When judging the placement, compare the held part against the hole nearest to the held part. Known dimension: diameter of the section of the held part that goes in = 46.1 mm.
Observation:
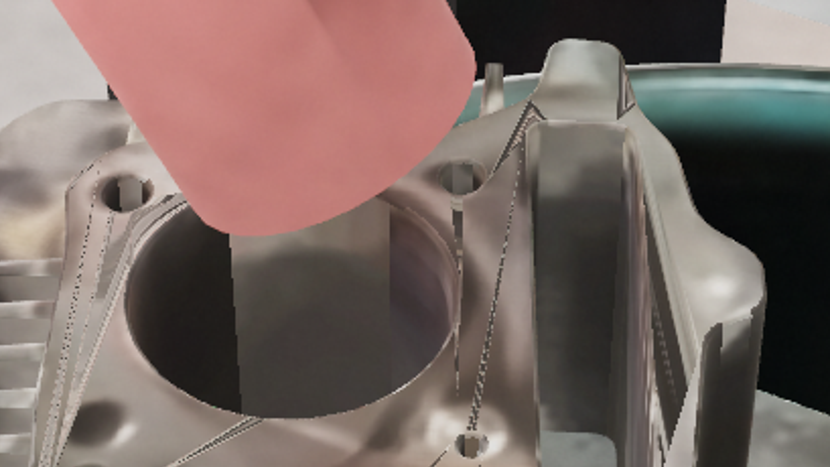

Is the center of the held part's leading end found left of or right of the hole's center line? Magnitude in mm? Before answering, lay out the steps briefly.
Lower end at (330, 124), hole at (292, 293)
Gap along the axis ≈ 21.0 mm
Pushed straight in, it lands at (334, 228)
Its miss has a component of 44.0 px right
Scale that way ≈ 6.82 px/mm
Offset = 44.0 / 6.82 = 6.5 mm
=> Right, 6.5 mm
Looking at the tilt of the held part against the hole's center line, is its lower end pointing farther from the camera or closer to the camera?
Closer
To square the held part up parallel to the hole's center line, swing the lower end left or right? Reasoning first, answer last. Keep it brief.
Lower end at (330, 124)
10 mm back along its center line: (298, 72)
If it were straight, that would be at (329, 72)
The difference has a component of 30.5 px left
At about 7.09 px/mm, that's 30.5 / 7.09 = 4.3 mm
Its upper end leans asin(4.3 / 10) = 25° that way, so its lower end points right
=> Left
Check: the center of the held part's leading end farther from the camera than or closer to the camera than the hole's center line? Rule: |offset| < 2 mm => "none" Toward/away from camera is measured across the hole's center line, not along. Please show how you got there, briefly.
Lower end at (330, 124), hole at (292, 293)
Gap along the axis ≈ 21.0 mm
Pushed straight in, it lands at (334, 228)
Its miss has a component of 63.7 px farther from the camera
Scale that way ≈ 4.84 px/mm
Offset = 63.7 / 4.84 = 13.2 mm
=> Farther
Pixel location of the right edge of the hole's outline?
(458, 287)
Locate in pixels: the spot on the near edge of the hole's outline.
(296, 417)
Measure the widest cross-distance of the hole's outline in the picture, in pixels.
329 px
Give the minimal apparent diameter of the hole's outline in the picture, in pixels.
234 px
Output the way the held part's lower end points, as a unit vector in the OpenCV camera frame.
[0.43, 0.71, 0.56]
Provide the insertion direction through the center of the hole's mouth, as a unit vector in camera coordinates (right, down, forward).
[-0.01, 0.70, 0.72]
